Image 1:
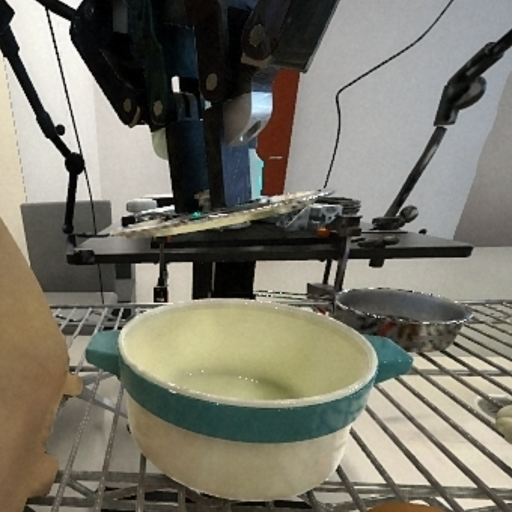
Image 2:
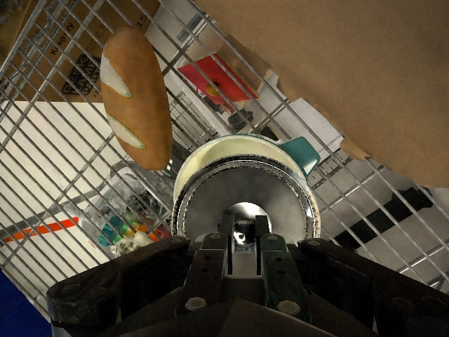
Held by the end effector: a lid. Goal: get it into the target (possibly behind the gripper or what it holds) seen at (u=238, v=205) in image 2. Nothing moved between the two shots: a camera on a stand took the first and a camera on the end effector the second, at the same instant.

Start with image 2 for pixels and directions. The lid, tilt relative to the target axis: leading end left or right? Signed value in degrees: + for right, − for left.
-7
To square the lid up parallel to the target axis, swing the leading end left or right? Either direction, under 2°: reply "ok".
Right
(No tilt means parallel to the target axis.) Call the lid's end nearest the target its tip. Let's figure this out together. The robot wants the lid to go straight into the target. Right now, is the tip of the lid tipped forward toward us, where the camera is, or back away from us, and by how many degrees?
Back away from us, 6 degrees.
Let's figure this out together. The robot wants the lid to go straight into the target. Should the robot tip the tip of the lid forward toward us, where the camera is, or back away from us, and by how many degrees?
Forward toward us, 6 degrees.
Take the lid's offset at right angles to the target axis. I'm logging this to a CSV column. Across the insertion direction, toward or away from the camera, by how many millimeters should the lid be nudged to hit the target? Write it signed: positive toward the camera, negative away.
-11.2
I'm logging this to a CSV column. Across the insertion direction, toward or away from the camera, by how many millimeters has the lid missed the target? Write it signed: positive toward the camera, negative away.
11.2
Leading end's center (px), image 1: (213, 220)
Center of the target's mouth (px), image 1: (235, 334)
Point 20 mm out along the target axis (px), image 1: (238, 298)
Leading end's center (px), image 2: (244, 226)
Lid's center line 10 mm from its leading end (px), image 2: (244, 231)
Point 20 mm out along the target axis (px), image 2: (234, 213)
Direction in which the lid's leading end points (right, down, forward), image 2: [0.06, -0.16, 0.98]
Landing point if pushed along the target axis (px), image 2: (253, 198)
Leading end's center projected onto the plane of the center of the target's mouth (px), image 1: (206, 331)
